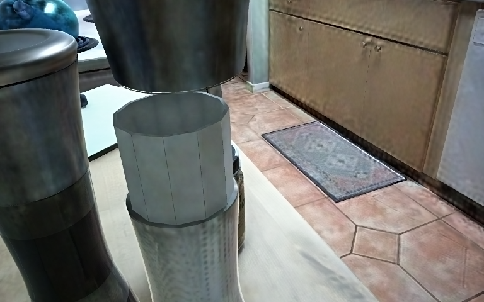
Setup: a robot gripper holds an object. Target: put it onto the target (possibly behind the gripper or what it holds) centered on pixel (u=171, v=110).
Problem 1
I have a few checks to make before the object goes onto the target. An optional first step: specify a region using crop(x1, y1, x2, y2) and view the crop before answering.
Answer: crop(40, 0, 300, 260)
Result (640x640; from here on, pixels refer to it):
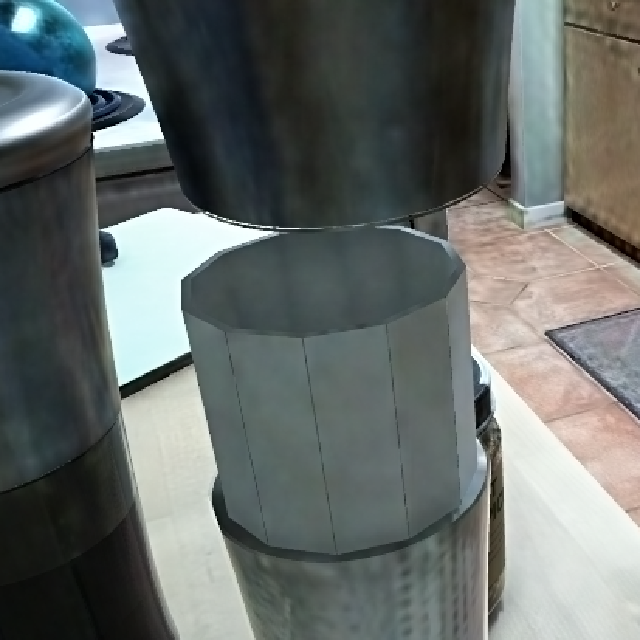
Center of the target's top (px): (324, 272)
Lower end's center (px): (346, 164)
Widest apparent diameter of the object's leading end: 324 px
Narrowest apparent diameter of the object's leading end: 117 px
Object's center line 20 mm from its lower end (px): (327, 28)
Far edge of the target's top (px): (319, 225)
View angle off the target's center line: 68°
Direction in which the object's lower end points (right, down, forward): [0.04, 0.83, 0.56]
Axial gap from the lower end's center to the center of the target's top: 14 mm
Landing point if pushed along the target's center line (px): (356, 251)

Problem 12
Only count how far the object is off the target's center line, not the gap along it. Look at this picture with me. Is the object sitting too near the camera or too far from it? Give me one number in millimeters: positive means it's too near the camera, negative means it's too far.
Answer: -7 mm

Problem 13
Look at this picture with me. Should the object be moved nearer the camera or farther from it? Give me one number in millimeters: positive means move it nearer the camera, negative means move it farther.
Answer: +7 mm

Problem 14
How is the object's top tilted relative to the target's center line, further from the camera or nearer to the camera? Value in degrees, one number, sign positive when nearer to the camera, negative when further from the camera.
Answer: +4

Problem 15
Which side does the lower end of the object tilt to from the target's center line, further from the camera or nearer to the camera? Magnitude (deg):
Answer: Further, 4°

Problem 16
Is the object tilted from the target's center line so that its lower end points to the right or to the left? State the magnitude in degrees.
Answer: Right, 1°
